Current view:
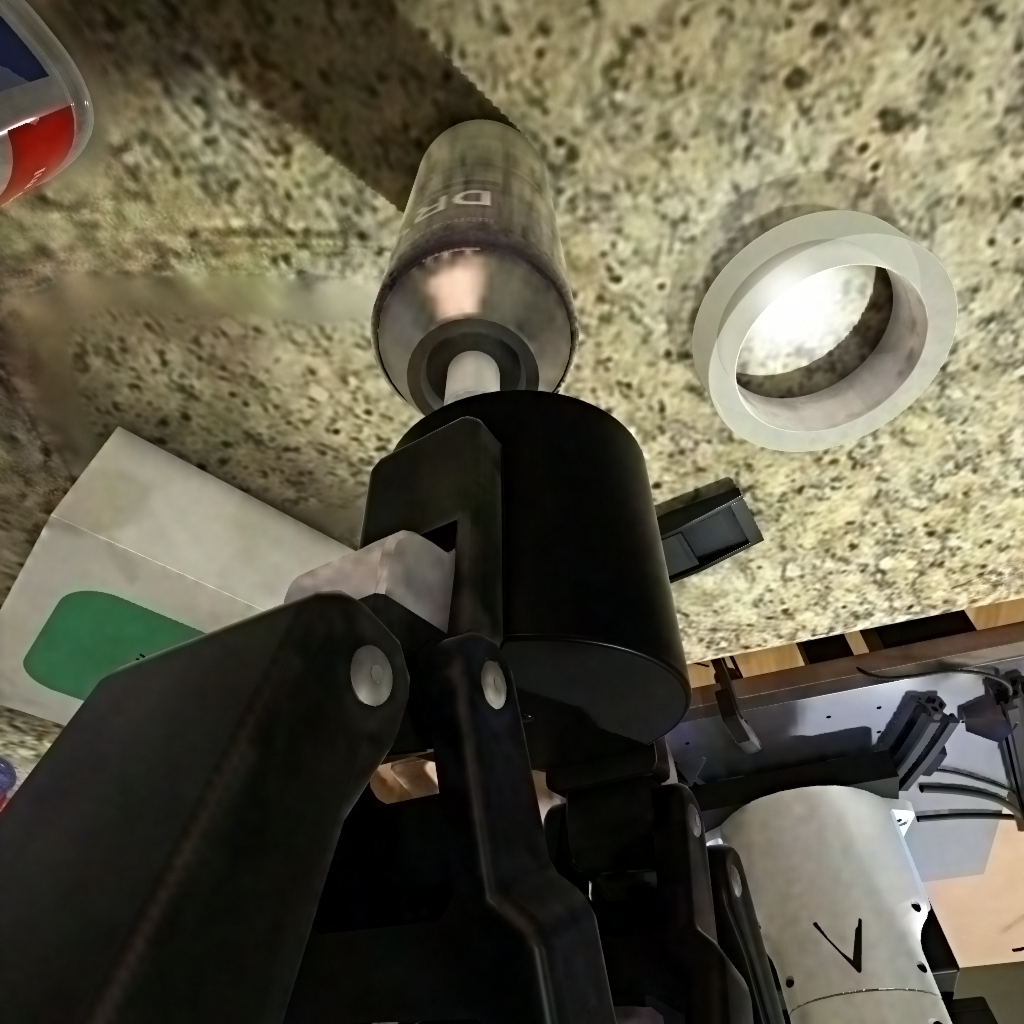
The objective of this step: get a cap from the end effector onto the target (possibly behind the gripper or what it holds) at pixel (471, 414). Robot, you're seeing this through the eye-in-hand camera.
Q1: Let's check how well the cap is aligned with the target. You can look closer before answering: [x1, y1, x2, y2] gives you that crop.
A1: [320, 290, 670, 640]
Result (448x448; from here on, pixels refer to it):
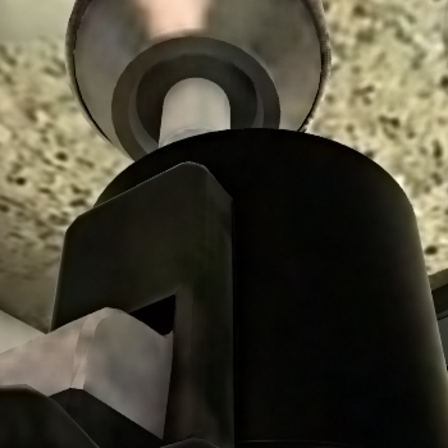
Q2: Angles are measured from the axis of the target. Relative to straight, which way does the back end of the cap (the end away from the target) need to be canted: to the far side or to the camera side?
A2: Camera side
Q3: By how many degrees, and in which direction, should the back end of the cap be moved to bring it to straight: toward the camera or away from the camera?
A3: 9.8°, toward the camera
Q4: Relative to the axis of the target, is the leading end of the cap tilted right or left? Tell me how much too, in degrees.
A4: 0.7 degrees left
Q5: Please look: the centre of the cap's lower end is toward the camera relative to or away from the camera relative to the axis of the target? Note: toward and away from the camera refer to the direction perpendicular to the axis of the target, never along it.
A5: Away
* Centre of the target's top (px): [194, 159]
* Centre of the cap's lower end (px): [251, 254]
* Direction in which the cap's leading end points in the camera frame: [-0.03, -0.78, 0.63]
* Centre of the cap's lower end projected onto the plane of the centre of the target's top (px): [249, 192]
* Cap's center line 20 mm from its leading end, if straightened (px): [254, 345]
